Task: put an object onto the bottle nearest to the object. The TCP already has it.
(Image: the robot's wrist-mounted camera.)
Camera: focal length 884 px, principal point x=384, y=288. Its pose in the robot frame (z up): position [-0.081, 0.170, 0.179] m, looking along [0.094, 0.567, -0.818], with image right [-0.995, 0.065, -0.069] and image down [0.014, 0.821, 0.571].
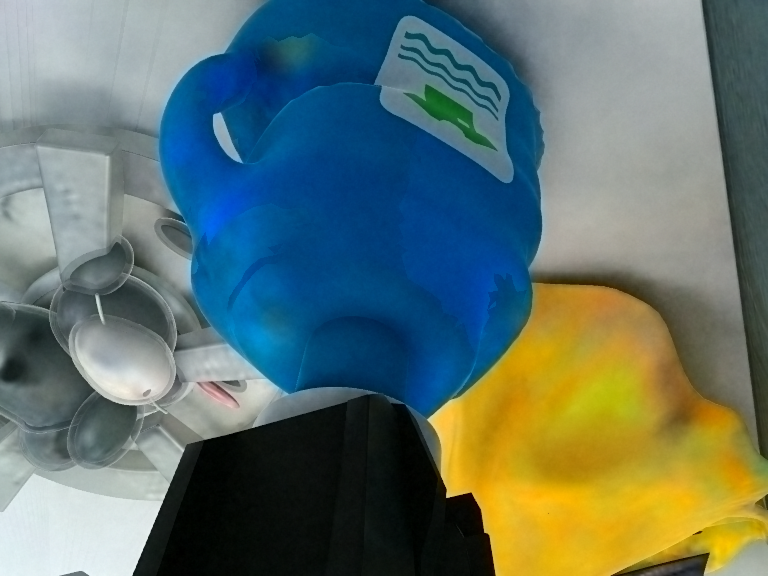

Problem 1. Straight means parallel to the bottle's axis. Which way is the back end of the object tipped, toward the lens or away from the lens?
Away from the lens
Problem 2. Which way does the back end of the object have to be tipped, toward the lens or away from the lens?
Toward the lens
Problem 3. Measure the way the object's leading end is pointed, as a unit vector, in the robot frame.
[-0.02, -0.20, -0.98]
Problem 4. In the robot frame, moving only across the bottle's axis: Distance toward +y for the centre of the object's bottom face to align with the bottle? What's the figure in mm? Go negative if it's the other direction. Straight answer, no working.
-0.1
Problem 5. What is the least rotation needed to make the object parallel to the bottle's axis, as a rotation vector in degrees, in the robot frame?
[11, -1, 0]
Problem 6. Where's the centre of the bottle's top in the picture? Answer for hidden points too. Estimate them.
x=347, y=415
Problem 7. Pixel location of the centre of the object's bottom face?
x=346, y=442
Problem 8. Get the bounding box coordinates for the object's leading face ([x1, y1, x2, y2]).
[252, 384, 441, 492]
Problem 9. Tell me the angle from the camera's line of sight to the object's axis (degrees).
57
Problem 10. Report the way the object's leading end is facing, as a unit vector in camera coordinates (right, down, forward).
[0.07, -0.72, 0.69]
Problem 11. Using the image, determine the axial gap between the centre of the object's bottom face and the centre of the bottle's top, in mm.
5.2
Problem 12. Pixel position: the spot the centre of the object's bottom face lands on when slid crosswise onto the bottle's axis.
x=343, y=442
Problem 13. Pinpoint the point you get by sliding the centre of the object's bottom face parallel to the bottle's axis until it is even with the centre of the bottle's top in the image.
x=350, y=415
